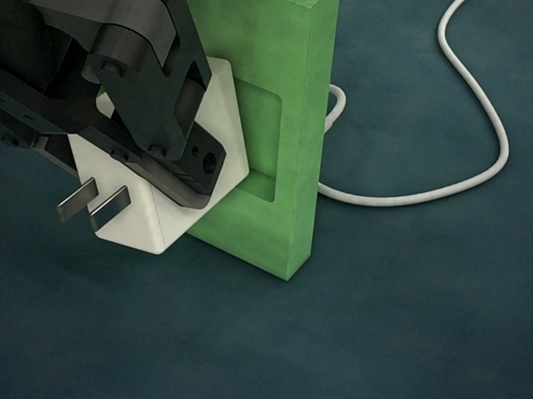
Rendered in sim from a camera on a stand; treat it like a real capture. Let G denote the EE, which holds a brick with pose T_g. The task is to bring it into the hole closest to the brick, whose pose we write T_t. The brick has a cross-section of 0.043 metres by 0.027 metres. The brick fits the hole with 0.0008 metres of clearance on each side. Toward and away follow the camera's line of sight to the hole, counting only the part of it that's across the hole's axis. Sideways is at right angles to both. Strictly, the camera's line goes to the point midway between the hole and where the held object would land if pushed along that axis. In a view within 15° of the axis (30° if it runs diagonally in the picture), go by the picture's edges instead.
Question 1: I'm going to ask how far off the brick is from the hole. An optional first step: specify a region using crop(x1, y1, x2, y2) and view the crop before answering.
crop(0, 0, 320, 320)
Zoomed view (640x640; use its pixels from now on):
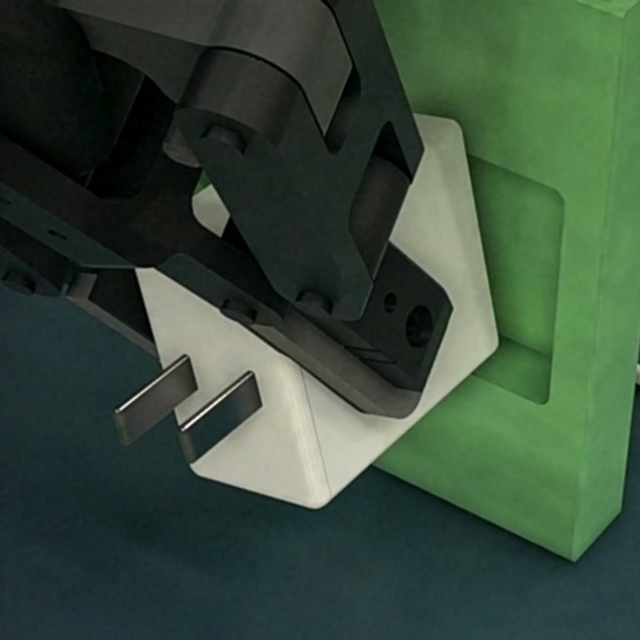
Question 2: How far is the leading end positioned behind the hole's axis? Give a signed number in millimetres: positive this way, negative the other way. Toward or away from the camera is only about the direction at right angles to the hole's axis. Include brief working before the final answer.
Leading end at (418, 223), hole at (482, 273)
Gap along the axis ≈ 2.6 mm
Pushed straight in, it lands at (427, 216)
Its miss has a component of 4.8 px away from the viewer
Scale that way ≈ 4.11 px/mm
Offset = 4.8 / 4.11 = 1.2 mm
=> 1.2
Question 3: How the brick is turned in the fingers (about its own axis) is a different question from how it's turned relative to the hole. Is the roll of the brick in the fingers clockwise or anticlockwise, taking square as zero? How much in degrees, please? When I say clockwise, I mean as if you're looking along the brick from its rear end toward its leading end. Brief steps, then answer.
Across its leading end, its midline runs from (395, 105) to (439, 334)
Square in the fingers, that would run from (385, 104) to (449, 335)
So it's rolled about 5° clockwise
=> 5° clockwise
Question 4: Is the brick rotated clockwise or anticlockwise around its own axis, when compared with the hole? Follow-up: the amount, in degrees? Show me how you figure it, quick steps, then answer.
Across its leading end, its midline runs from (395, 105) to (439, 334)
Matched to the hole, that would run from (421, 113) to (415, 325)
So it's rolled about 14° anticlockwise
=> 14° anticlockwise
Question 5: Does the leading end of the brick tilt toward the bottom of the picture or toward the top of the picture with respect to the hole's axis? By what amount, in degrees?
1° down
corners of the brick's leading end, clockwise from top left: (330, 95), (464, 116), (504, 348), (377, 320)
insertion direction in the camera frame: [0.53, -0.53, 0.66]
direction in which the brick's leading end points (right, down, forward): [0.54, -0.52, 0.66]
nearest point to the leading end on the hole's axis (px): (474, 281)
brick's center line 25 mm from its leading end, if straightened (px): (327, 299)
